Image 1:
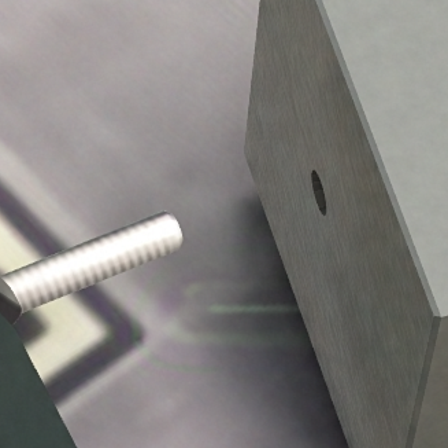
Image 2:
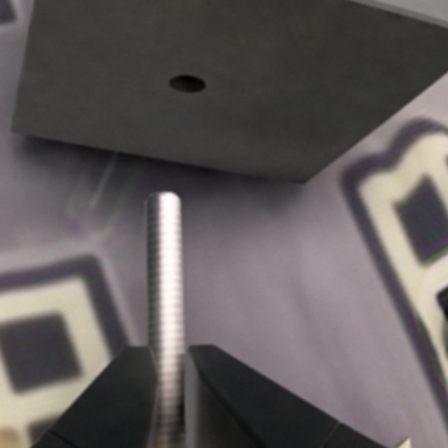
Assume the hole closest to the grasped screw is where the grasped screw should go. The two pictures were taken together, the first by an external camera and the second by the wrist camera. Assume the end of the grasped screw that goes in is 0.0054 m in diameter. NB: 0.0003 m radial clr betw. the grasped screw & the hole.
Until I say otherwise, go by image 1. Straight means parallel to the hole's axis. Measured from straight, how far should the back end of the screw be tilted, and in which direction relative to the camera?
1.8°, away from the camera

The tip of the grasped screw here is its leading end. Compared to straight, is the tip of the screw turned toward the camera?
No

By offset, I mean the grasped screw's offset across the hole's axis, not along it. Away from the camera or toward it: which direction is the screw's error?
Away from the camera.

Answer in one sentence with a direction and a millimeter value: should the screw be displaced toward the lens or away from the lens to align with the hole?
It should be displaced 4 mm toward the lens.

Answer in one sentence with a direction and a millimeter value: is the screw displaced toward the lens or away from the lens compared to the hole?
It is displaced 4 mm away from the lens.

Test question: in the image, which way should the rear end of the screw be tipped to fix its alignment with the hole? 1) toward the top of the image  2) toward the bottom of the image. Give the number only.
1
